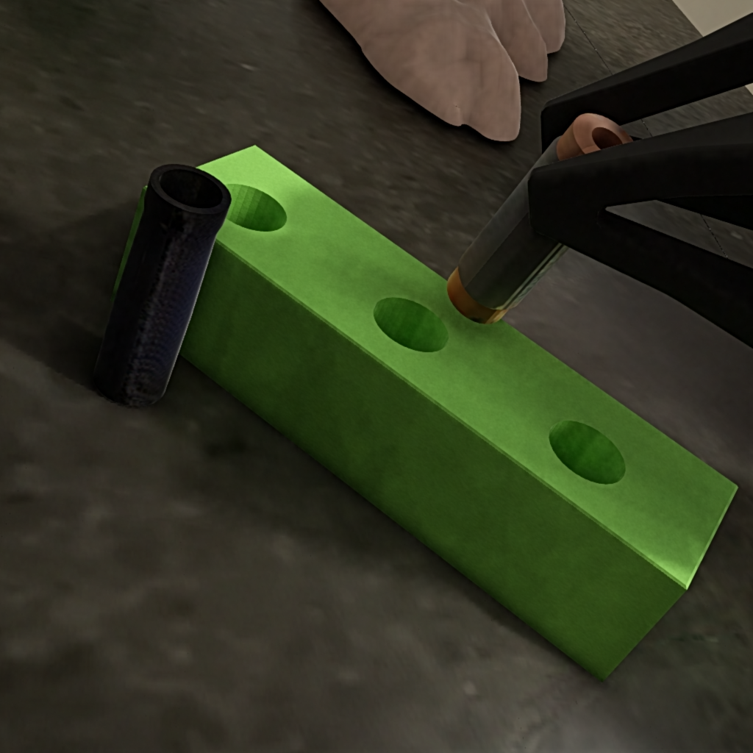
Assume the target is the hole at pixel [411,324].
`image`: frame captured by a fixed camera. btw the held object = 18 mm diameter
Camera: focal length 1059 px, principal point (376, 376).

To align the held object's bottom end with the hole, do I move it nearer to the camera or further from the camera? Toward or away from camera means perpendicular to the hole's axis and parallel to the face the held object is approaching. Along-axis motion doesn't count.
Nearer
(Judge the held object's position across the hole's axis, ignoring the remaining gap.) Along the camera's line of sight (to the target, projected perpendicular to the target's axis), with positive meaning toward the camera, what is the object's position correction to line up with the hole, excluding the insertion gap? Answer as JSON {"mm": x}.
{"mm": 15.3}
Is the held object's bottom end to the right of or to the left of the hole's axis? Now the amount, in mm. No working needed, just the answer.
Right, 10.7 mm
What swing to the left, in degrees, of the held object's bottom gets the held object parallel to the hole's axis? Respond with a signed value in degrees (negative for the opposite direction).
-8
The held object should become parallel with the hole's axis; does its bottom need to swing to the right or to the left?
Right
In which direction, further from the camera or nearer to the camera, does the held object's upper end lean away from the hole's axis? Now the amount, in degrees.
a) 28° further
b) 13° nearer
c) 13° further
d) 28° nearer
b
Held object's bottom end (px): (475, 297)
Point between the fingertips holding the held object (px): (535, 165)
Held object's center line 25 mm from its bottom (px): (527, 236)
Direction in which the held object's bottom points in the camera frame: [-0.41, 0.51, 0.76]
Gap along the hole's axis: 6.0 mm
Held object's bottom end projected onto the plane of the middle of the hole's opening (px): (465, 315)
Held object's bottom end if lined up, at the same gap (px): (420, 305)
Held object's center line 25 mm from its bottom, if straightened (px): (520, 216)
